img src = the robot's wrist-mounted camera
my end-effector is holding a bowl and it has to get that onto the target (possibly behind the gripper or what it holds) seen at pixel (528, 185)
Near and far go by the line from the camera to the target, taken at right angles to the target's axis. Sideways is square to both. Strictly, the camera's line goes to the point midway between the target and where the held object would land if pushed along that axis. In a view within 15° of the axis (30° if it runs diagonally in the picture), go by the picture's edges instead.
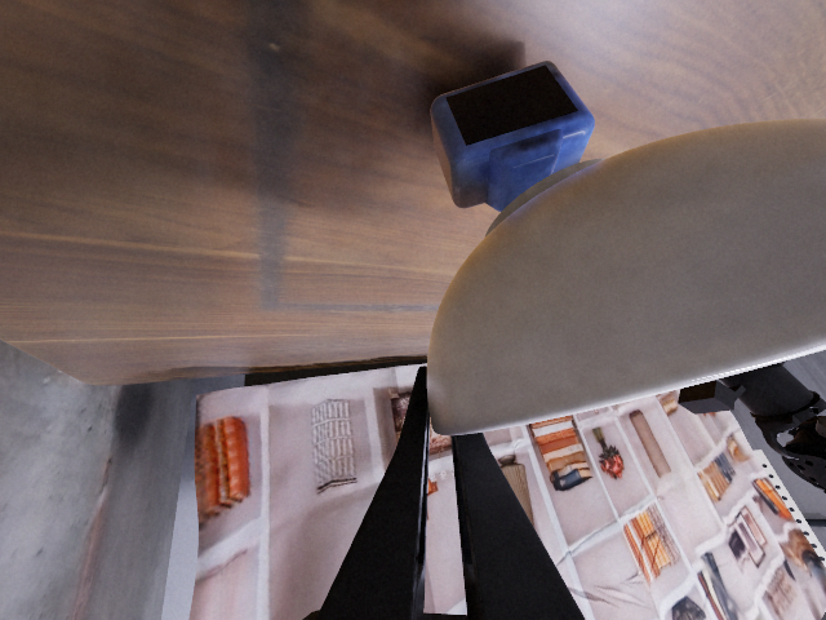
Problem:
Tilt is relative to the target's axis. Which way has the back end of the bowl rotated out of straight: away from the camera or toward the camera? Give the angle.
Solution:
Away from the camera, 7°

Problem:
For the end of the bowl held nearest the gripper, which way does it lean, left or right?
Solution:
right

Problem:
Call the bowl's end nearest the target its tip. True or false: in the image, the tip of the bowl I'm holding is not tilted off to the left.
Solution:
False

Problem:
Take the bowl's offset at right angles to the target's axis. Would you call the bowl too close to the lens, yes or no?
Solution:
Yes

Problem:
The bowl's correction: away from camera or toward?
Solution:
Away from the camera.
